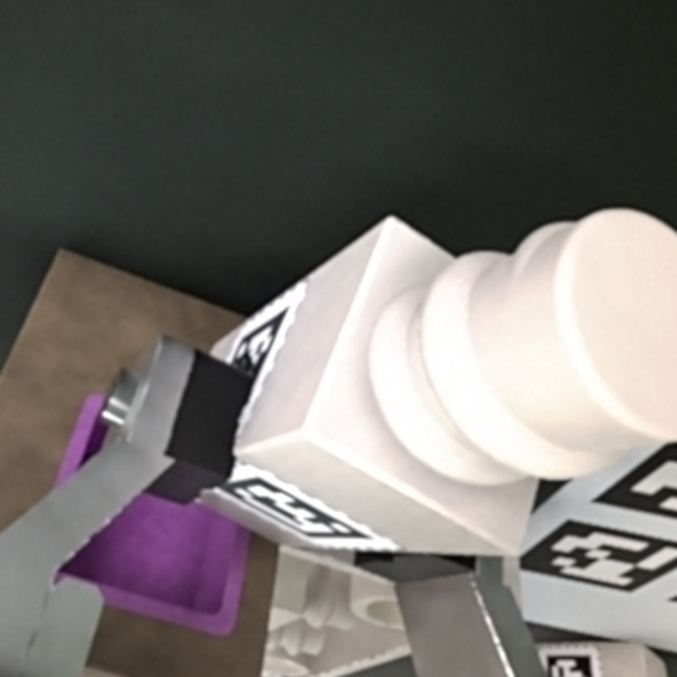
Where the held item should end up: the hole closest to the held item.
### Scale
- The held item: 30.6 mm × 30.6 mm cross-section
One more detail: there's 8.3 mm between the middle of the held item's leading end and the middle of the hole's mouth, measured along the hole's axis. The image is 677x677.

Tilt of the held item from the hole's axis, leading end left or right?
left

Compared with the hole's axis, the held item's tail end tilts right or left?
right

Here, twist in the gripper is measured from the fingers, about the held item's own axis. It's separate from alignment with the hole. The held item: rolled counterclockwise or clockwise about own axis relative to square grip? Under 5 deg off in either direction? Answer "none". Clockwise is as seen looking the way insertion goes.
clockwise

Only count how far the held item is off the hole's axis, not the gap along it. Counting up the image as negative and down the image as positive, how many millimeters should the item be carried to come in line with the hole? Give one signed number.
+12 mm

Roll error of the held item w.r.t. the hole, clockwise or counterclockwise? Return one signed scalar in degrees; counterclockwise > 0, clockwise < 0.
-7.9

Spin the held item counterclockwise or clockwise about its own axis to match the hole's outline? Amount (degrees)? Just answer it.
counterclockwise, 7.9 deg

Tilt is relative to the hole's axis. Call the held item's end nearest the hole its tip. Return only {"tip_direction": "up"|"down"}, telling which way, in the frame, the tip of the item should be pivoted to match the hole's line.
{"tip_direction": "down"}

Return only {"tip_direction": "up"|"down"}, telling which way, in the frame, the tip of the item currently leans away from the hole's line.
{"tip_direction": "up"}

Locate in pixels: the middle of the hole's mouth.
[156, 507]

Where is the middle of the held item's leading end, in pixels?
[249, 443]

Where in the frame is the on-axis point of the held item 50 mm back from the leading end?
[394, 398]

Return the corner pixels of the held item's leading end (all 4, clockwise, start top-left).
[215, 342], [335, 413], [283, 547], [149, 477]

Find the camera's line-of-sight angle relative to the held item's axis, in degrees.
23.7 deg

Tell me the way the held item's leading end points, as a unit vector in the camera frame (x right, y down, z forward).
[-0.37, 0.24, 0.90]

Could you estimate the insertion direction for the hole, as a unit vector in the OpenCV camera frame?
[-0.34, 0.52, 0.78]

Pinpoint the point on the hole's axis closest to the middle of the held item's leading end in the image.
[167, 491]

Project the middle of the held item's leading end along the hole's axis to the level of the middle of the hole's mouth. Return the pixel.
[234, 459]
